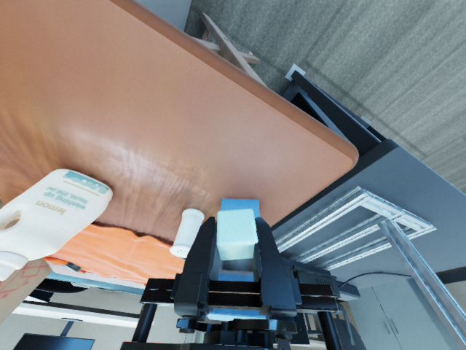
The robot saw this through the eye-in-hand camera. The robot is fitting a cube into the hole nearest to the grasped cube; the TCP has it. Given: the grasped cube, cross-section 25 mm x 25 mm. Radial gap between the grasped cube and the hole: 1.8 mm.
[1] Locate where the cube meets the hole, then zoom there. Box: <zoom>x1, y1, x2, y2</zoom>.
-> <zoom>180, 210, 280, 310</zoom>
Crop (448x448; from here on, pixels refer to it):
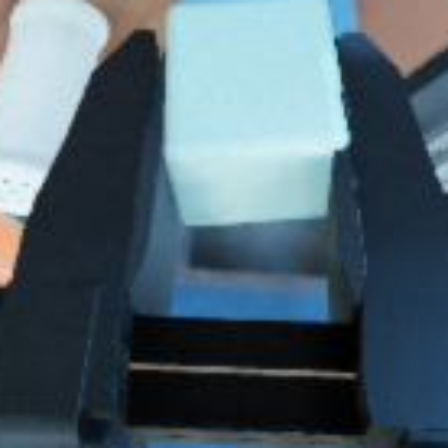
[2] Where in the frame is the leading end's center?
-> [256, 144]
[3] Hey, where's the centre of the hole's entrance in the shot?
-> [260, 192]
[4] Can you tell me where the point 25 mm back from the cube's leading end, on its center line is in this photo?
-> [251, 65]
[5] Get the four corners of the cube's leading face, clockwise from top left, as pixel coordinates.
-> [181, 80], [320, 70], [342, 218], [181, 230]
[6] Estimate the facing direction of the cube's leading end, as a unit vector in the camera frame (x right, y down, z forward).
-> [0.04, 0.73, 0.68]
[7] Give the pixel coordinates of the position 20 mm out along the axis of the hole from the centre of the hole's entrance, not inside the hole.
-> [259, 145]
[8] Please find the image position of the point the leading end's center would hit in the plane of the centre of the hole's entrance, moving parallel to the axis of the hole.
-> [257, 216]
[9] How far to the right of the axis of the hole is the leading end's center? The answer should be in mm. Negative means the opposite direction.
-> -0.6
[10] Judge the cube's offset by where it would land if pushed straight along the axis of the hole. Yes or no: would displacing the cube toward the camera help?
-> No
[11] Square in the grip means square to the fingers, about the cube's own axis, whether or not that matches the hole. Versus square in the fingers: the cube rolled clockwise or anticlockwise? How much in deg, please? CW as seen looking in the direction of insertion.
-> anticlockwise, 5°
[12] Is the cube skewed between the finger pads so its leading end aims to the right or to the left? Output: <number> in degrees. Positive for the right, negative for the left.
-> 0
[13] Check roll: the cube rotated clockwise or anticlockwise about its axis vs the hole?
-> anticlockwise
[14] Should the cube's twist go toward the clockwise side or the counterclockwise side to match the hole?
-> clockwise
